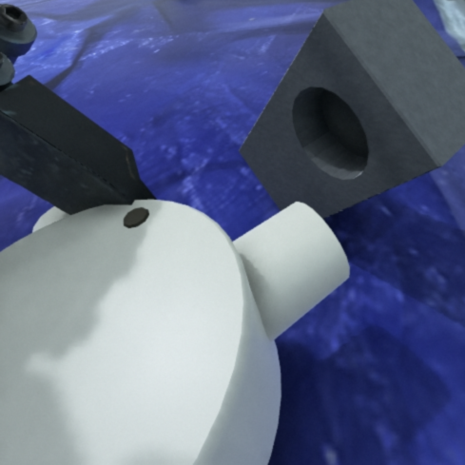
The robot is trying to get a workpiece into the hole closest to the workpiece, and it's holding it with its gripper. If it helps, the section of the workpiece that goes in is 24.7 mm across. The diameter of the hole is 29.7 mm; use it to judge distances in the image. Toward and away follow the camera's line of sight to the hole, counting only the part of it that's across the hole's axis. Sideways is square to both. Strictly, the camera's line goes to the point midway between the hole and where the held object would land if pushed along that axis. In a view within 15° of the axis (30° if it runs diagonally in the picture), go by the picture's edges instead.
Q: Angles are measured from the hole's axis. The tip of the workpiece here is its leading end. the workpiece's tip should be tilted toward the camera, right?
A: no
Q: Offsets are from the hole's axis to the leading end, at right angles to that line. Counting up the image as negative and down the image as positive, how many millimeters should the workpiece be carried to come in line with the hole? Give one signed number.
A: -22.3 mm
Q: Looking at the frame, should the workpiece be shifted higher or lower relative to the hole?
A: Higher
